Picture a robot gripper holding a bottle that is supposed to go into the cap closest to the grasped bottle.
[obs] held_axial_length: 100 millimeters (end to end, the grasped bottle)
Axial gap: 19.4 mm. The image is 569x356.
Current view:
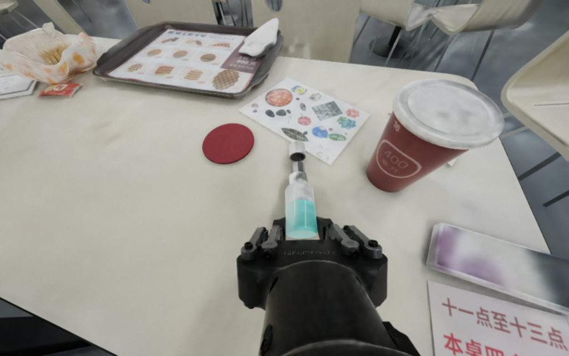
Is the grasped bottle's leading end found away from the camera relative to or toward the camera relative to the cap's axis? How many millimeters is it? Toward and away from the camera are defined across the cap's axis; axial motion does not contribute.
Hard to tell from this view: somewhere between 16.0 mm toward and 5.0 mm toward. A closer look or another angle would help.
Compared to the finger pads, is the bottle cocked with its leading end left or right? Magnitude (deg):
0.1° left
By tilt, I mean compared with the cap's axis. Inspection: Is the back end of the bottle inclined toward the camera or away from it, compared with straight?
The back end is inclined 4.7° toward the camera.
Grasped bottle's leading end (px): (297, 165)
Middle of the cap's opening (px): (297, 157)
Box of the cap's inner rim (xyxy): [290, 153, 304, 161]
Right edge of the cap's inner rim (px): (304, 156)
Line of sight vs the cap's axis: 54.1°
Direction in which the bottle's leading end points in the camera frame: [-0.01, -0.83, 0.56]
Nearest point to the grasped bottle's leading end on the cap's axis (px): (298, 167)
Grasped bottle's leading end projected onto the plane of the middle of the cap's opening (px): (297, 154)
